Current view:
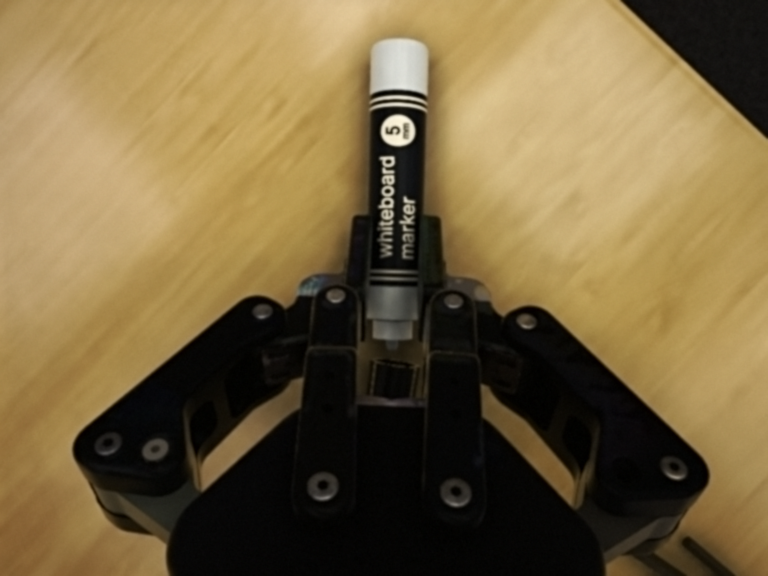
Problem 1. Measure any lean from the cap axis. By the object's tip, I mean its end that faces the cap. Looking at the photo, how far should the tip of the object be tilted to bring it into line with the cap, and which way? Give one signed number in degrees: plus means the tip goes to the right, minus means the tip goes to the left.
-7°
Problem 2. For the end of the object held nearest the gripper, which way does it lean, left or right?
left
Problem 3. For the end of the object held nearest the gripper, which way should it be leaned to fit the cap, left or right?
right
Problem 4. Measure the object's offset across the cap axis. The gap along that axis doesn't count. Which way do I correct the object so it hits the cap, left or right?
right
